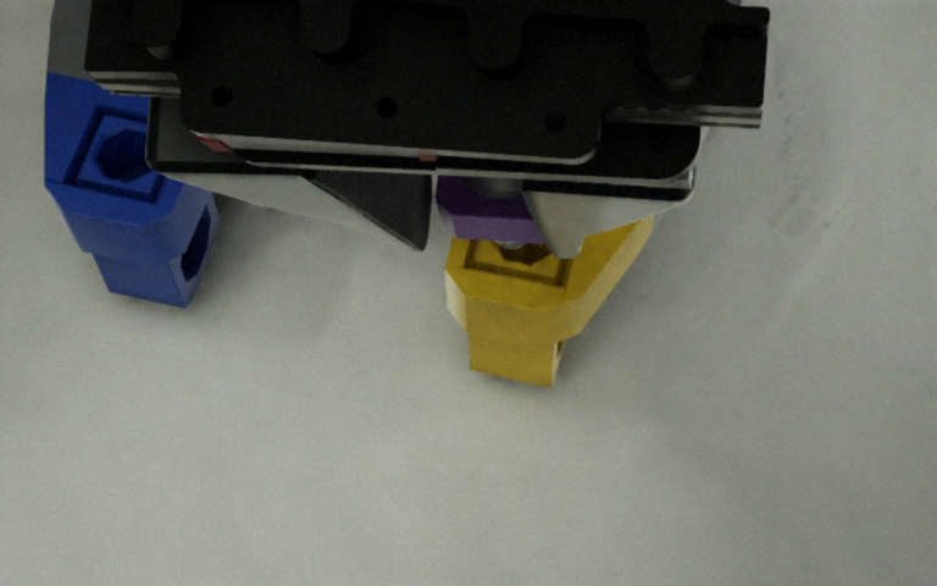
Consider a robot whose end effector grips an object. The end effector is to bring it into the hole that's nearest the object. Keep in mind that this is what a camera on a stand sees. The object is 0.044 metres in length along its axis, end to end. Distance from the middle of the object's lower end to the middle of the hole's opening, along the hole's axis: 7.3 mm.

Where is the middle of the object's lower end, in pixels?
(513, 236)

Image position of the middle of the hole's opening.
(525, 234)

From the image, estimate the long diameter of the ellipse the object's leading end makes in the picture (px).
33

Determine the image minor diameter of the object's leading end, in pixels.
30

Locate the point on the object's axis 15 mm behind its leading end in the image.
(508, 205)

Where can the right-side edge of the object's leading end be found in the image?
(529, 236)

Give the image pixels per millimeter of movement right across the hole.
5.1

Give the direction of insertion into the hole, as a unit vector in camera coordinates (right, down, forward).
[0.02, 0.47, 0.88]

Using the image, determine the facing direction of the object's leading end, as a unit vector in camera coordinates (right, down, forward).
[0.09, 0.35, 0.93]

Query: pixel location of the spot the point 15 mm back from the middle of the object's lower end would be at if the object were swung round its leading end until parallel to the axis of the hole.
(513, 194)

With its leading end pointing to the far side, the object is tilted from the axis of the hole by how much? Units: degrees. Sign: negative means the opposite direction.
8

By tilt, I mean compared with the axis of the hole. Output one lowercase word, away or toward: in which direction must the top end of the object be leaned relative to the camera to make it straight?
away

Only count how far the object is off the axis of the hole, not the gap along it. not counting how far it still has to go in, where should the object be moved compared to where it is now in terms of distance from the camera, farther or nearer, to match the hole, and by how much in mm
farther, 4.8 mm

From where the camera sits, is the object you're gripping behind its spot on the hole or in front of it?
In front

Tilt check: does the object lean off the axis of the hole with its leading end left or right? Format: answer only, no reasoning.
right

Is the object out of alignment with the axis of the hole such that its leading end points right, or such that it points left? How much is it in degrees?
3 degrees right
